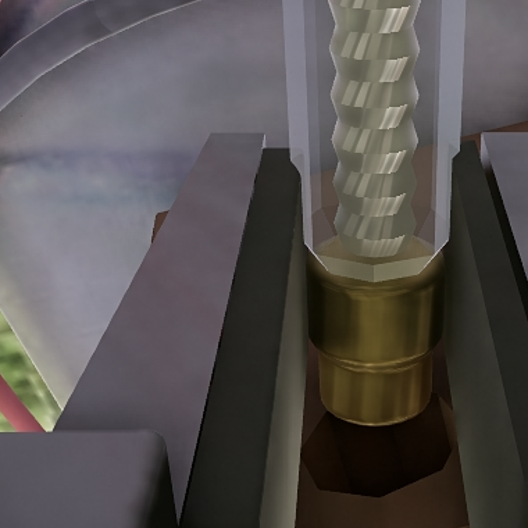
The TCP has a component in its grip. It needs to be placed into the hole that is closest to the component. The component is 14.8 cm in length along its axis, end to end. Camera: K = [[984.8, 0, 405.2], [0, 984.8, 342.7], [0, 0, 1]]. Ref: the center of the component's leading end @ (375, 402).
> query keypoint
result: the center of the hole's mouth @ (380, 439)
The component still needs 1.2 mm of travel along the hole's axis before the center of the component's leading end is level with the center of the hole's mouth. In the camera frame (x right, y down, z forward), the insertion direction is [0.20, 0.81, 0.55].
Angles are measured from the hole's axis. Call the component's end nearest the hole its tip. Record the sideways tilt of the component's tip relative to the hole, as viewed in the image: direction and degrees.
Left, 13°

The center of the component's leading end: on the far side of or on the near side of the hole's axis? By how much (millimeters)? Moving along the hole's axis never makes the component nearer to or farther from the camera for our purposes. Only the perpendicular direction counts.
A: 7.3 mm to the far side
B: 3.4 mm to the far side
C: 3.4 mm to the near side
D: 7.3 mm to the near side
B

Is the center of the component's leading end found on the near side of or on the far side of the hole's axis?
Far side

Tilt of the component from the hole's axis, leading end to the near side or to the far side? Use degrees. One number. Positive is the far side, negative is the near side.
-1

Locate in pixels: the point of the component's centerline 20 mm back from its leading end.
(374, 172)

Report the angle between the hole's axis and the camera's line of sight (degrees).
52

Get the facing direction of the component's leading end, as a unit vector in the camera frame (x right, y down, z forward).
[-0.01, 0.86, 0.50]

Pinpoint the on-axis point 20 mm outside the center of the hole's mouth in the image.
(318, 221)

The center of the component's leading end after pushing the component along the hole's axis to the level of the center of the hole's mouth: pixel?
(378, 413)

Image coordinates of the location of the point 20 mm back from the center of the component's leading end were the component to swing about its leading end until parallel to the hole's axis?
(315, 185)

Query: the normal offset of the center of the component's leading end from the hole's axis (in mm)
3.4
